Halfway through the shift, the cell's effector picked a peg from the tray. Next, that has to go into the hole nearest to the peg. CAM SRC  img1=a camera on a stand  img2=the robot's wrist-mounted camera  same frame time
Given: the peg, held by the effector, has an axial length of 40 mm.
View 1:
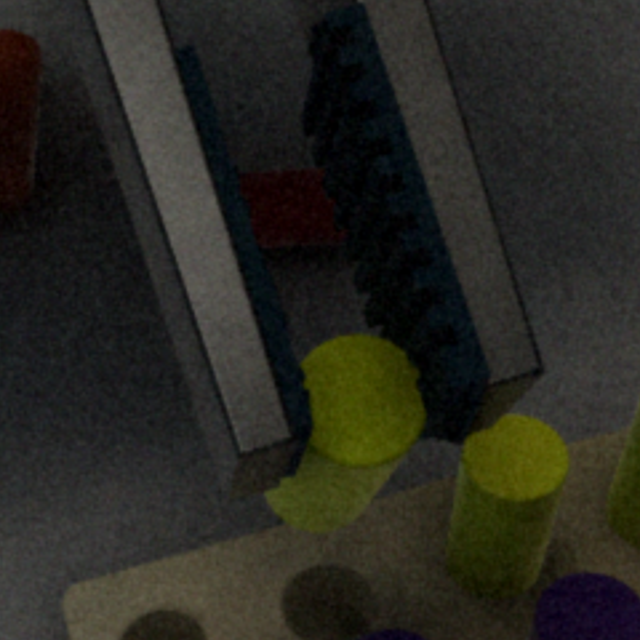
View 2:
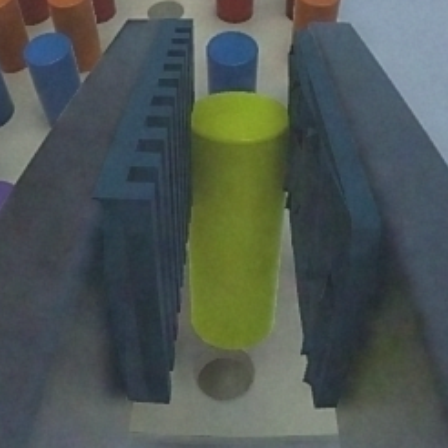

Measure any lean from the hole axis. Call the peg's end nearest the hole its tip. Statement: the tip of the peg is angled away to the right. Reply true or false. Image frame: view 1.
false

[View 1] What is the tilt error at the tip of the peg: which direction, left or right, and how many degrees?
Left, 6°

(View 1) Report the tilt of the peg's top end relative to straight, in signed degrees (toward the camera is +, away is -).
+21°

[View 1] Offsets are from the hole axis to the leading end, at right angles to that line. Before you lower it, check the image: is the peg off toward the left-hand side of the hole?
Yes
